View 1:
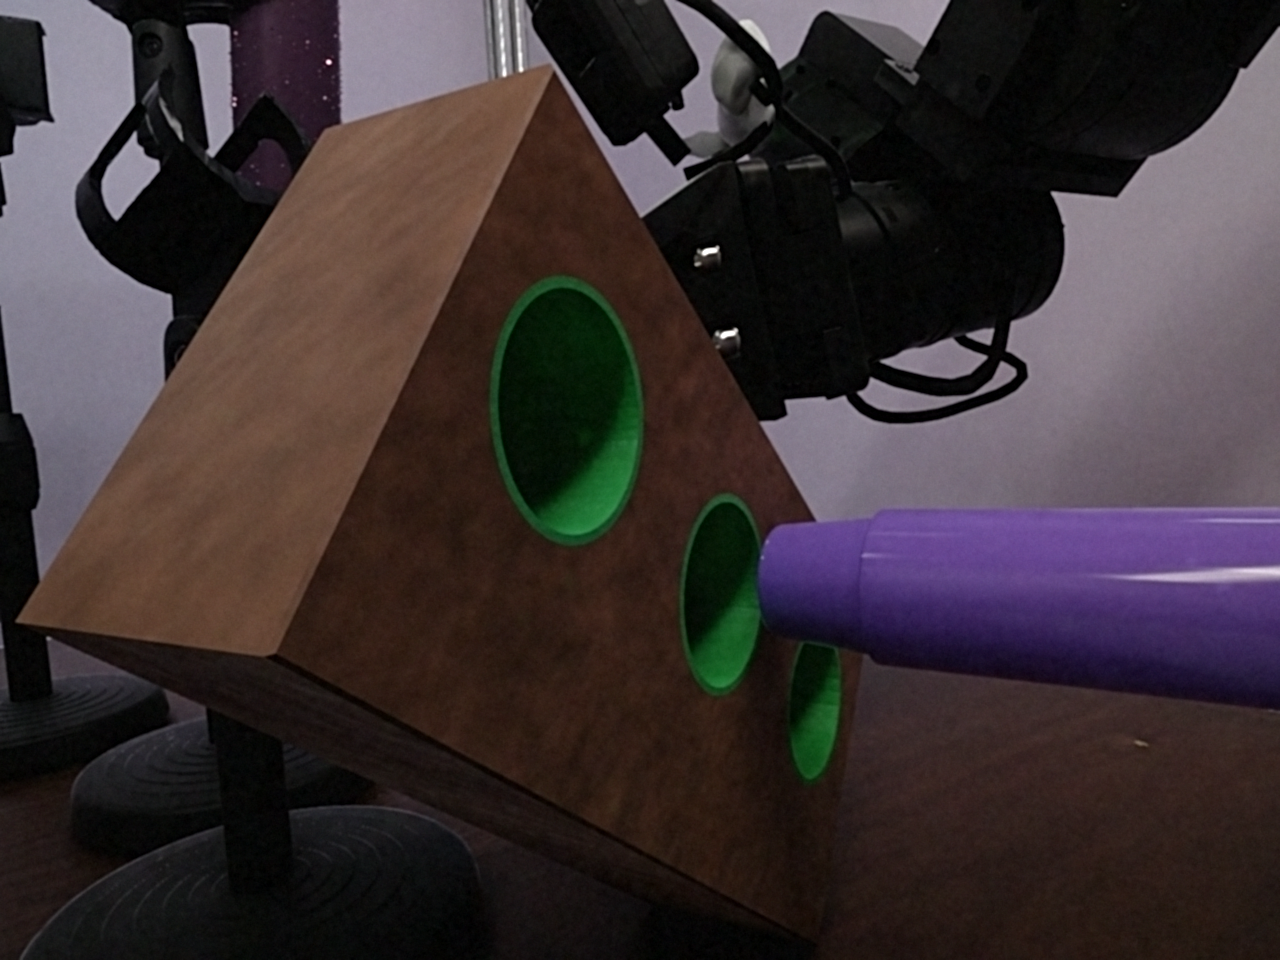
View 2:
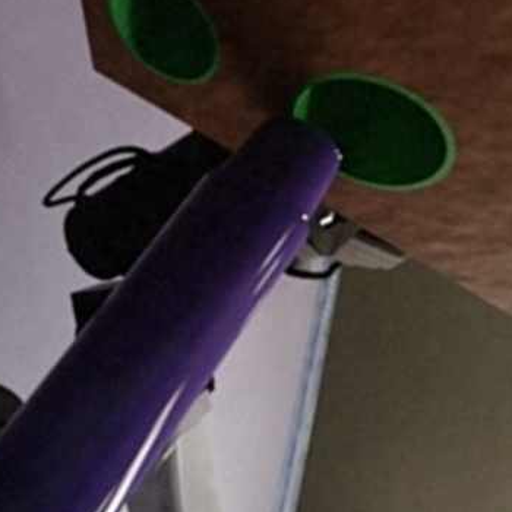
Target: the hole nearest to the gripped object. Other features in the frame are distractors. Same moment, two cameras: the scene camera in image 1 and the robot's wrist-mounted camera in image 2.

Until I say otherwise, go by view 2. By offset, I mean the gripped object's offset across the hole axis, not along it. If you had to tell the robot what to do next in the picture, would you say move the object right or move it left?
I'd say move it right.
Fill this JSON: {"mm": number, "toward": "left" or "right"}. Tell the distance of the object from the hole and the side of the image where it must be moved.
{"mm": 11.7, "toward": "right"}
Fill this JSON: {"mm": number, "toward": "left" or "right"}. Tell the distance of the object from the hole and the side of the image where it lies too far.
{"mm": 11.7, "toward": "left"}
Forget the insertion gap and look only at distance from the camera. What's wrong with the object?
Too far from the camera.
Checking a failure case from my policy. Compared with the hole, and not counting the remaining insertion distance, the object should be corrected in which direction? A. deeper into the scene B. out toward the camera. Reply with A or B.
B
